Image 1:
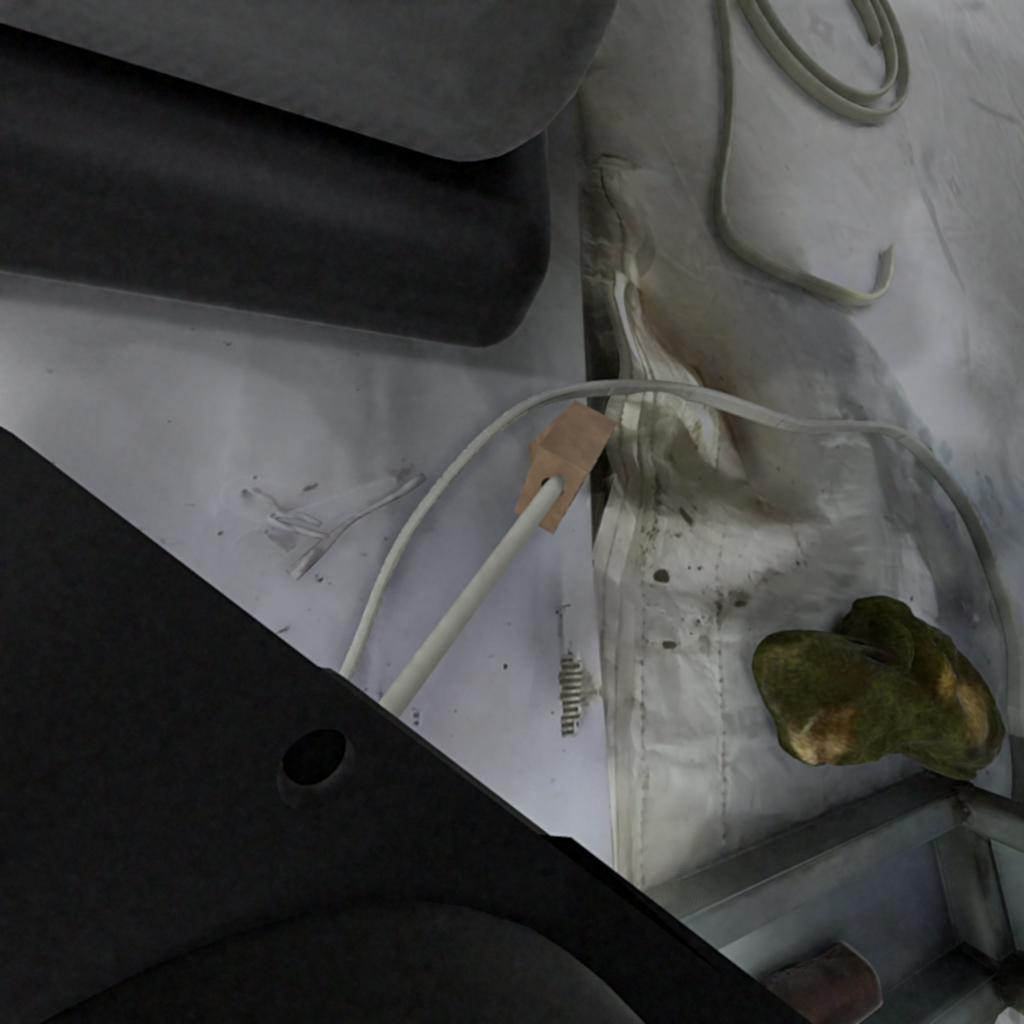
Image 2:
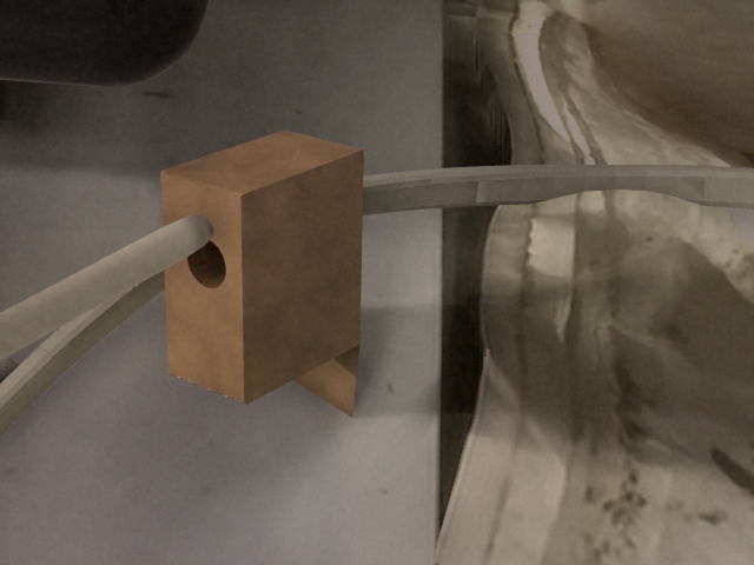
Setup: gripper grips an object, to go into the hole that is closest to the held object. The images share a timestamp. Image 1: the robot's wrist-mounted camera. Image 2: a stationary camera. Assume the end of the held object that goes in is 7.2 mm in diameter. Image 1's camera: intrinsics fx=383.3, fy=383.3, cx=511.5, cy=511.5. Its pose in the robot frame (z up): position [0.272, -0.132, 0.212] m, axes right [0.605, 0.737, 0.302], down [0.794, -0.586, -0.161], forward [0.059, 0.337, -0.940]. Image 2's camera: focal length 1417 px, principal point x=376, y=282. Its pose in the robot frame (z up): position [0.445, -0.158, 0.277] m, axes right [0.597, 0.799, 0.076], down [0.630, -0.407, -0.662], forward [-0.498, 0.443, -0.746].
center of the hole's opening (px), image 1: x=552, y=487
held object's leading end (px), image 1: x=561, y=477
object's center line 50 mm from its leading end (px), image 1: x=489, y=574
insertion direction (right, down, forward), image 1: [0.48, -0.65, 0.59]
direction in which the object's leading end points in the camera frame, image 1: [0.54, -0.70, 0.46]
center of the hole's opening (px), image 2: x=206, y=263
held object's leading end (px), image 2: x=208, y=224
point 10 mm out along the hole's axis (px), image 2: x=170, y=277
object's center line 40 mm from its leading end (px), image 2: x=44, y=312
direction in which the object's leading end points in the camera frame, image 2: [0.64, -0.41, 0.65]
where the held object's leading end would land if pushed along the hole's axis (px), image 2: x=210, y=223
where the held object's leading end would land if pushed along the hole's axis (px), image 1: x=562, y=475

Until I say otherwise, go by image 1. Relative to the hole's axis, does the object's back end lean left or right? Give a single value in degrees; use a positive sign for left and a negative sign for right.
2

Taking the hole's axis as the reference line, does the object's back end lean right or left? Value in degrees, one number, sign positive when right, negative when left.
-2

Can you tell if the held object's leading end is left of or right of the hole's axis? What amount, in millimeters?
right, 0.6 mm

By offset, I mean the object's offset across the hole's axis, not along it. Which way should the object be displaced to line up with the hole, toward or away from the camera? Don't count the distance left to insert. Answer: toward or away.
away

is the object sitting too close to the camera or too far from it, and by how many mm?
too close to the camera, 8.8 mm

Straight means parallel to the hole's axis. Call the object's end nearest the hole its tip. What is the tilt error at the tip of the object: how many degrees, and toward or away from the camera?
9° toward the camera

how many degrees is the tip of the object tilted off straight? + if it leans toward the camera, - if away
+9°

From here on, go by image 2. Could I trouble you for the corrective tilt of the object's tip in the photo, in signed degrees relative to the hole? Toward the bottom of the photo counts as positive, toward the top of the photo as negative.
+6°

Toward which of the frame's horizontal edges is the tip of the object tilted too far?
Toward the top edge
